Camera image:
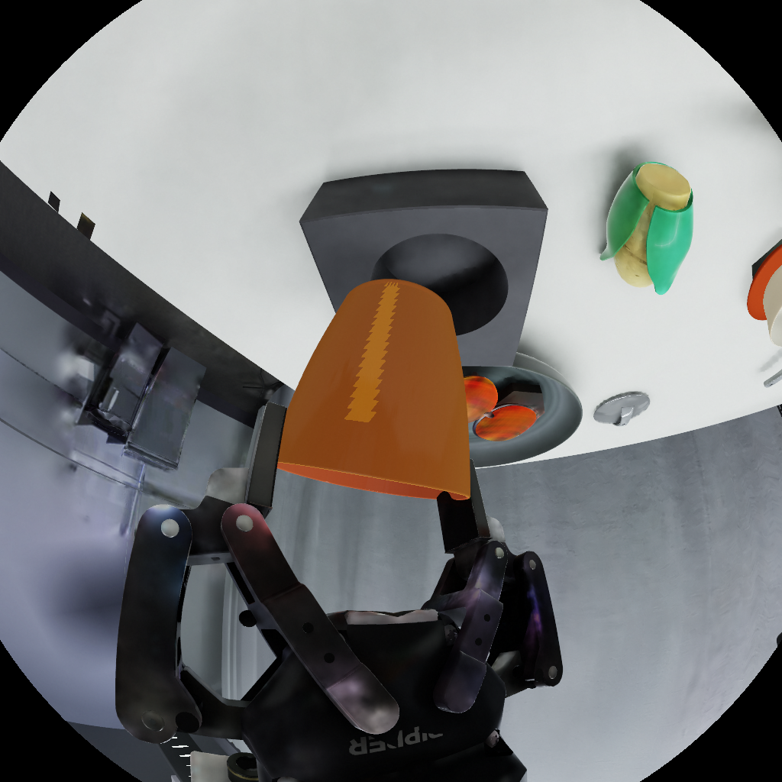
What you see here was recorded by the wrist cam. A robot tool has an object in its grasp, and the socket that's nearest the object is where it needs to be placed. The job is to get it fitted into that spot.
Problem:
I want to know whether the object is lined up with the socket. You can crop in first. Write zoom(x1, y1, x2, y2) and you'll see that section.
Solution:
zoom(220, 170, 570, 520)
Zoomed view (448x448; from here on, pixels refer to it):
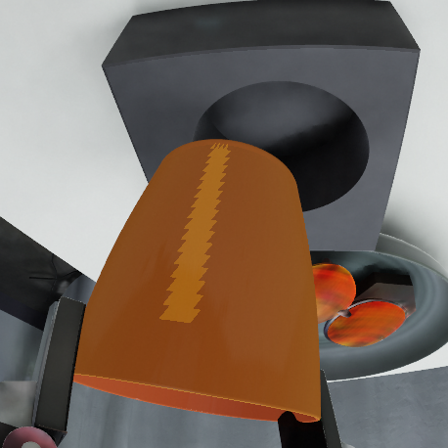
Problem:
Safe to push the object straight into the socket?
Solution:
Not yet. Swing the object's rear end 4 degrees right and 8 degrees towards the camera, pivoting on its leading end. Shift the object 19 mm right and 2 mm towards the camera. Then slide it straight in.
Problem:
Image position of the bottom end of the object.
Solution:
x=227, y=183
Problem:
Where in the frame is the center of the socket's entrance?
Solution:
x=280, y=156
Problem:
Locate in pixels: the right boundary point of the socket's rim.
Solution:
x=367, y=165
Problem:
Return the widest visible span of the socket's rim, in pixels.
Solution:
178 px
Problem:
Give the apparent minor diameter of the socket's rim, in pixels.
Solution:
132 px
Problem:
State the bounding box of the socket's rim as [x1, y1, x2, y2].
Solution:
[191, 81, 368, 213]
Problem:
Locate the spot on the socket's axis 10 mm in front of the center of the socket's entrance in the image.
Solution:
x=280, y=175
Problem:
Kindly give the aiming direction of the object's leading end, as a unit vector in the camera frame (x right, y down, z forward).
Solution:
[0.15, -0.92, 0.36]
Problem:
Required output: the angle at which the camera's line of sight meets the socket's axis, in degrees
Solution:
42 degrees
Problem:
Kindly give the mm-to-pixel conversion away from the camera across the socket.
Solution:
1.9
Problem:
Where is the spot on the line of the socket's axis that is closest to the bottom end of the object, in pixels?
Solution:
x=280, y=182
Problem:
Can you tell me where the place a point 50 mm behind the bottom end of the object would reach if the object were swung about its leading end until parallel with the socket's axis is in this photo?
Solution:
x=214, y=305
